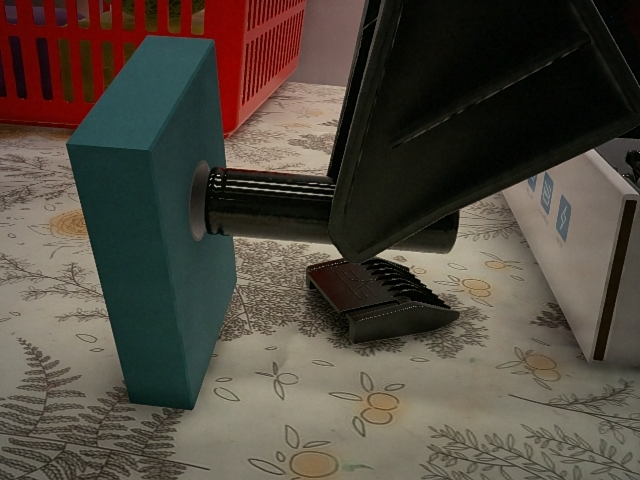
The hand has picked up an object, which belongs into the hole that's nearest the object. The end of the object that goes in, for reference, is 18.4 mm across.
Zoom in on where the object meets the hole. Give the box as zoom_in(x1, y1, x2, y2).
zoom_in(110, 130, 320, 340)
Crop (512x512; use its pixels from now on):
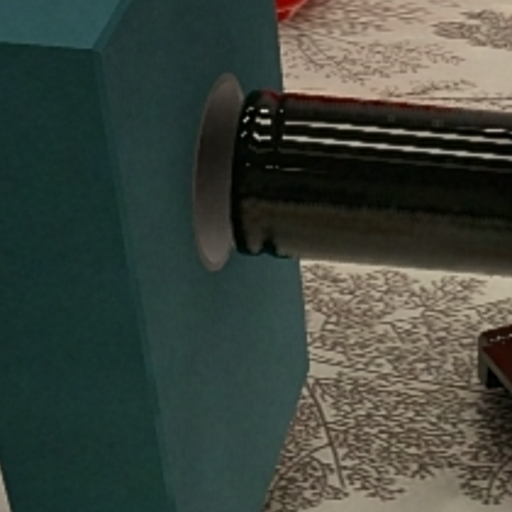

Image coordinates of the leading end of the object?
(239, 171)

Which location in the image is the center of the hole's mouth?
(221, 172)

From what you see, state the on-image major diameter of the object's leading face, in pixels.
166

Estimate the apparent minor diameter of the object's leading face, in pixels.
18

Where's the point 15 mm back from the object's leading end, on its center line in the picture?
(374, 183)

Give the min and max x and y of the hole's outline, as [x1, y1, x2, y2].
[195, 82, 245, 261]

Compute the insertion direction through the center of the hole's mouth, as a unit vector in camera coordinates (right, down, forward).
[-0.99, -0.09, 0.11]

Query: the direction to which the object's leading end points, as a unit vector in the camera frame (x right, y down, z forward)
[-1.00, -0.09, -0.04]

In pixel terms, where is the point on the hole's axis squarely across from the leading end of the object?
(254, 175)

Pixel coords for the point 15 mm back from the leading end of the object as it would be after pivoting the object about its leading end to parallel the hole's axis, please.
(372, 182)

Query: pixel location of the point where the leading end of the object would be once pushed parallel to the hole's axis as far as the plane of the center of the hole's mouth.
(205, 168)

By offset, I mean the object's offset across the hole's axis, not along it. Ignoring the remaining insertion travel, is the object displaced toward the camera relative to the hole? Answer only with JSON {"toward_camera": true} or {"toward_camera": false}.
{"toward_camera": true}

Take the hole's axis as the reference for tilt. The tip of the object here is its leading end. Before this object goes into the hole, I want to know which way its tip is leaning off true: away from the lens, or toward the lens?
Toward the lens

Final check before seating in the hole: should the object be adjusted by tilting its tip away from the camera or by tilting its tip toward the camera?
It should be adjusted by tilting its tip 9° away from the camera.

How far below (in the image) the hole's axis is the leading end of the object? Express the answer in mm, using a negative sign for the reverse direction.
-0.3
